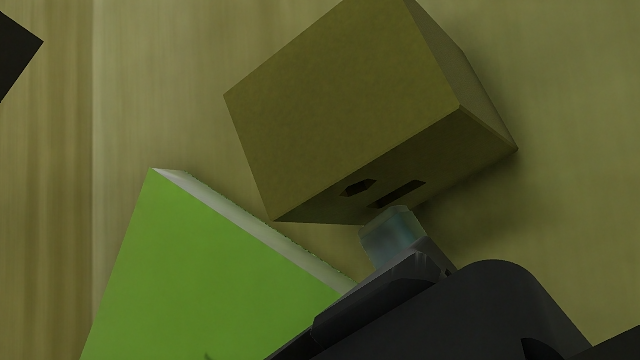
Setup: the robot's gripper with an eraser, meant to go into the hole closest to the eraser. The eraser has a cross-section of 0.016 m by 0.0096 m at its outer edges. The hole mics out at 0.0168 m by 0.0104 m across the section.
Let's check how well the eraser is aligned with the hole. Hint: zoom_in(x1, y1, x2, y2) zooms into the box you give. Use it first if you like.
zoom_in(260, 130, 450, 320)
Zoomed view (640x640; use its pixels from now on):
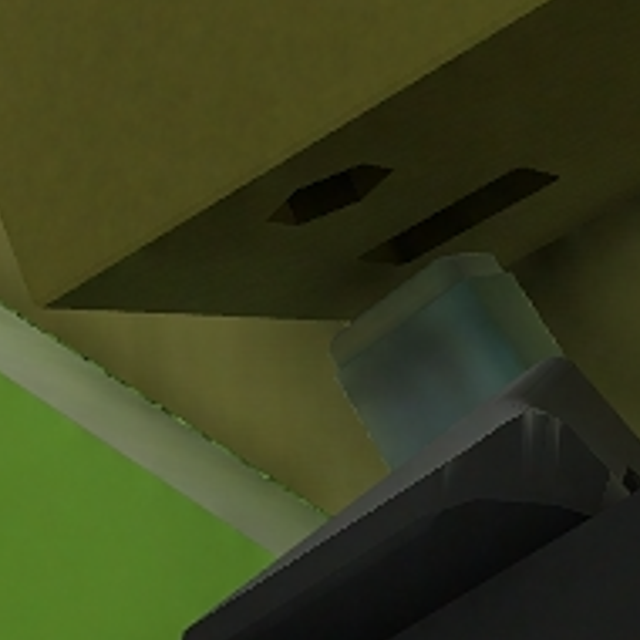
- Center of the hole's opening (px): [458, 218]
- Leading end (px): [405, 295]
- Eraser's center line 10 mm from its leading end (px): [464, 392]
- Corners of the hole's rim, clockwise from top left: [352, 259], [518, 165], [562, 177], [403, 265]
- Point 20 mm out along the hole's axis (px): [558, 432]
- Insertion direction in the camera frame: [-0.37, -0.87, 0.32]
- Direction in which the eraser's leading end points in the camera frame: [-0.48, -0.82, 0.32]
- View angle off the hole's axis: 76.1°
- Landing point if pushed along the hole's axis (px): [390, 261]
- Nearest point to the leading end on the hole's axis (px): [474, 252]
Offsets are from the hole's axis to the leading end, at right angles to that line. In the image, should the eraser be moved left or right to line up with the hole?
Right
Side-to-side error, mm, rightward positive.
-7.0 mm
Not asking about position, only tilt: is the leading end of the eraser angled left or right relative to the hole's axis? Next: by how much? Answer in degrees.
7.0° left
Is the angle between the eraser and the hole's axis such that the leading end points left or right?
Left
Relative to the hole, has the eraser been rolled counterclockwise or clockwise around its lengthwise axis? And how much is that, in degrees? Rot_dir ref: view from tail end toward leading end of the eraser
5.9° counterclockwise
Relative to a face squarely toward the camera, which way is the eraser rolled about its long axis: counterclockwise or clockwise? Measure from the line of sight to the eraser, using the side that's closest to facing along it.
Counterclockwise
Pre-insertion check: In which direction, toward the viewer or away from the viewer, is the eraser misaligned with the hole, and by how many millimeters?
Away from the viewer, 4.2 mm
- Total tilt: 7.0°
